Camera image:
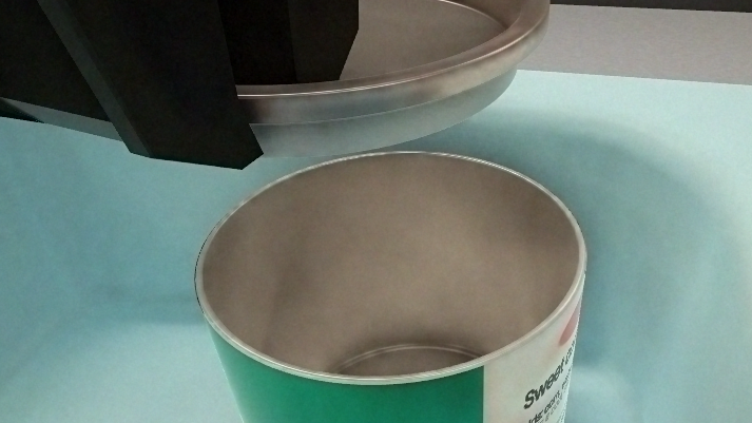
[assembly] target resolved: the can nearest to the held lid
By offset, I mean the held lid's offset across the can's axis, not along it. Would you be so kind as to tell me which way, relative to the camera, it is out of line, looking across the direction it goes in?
Away from the camera

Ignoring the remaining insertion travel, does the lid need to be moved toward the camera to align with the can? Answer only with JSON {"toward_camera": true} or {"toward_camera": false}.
{"toward_camera": true}

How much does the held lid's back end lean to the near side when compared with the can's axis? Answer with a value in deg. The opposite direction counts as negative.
1

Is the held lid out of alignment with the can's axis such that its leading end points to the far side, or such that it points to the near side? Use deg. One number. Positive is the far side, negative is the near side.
1

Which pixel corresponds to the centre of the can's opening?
[394, 240]

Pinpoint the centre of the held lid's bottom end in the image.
[324, 63]

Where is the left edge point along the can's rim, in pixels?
[202, 261]

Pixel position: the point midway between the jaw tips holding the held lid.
[193, 130]

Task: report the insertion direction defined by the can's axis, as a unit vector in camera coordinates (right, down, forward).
[0.00, 0.76, 0.65]

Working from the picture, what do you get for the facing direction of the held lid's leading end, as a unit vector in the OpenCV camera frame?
[0.01, 0.75, 0.66]

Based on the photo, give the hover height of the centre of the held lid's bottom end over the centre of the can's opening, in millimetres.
25.0 mm

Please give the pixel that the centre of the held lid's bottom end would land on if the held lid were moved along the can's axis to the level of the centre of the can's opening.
[347, 214]
